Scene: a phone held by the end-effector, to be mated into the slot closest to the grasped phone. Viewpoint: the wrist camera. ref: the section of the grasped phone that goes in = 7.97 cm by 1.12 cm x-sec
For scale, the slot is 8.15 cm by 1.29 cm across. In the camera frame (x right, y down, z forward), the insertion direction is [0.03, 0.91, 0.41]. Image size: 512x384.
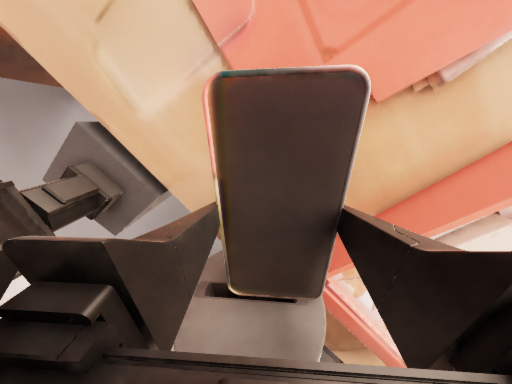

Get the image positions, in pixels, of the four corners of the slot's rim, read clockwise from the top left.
(208, 282), (295, 288), (297, 303), (203, 296)

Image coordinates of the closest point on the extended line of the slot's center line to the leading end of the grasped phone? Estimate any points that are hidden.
(250, 291)

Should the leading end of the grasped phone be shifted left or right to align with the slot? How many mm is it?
Left, 21 mm

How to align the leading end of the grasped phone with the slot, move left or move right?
Left

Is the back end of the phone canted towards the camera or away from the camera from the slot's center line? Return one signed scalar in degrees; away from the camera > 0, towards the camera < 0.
+0.5

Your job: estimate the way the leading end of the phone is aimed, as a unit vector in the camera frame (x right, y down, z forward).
[0.02, 0.92, 0.40]

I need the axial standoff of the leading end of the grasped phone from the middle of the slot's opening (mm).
0 mm

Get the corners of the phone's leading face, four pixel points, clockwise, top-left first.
(237, 284), (311, 289), (314, 301), (235, 296)

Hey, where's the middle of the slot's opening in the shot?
(250, 292)

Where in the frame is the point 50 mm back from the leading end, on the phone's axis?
(275, 249)

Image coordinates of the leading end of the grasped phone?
(273, 292)
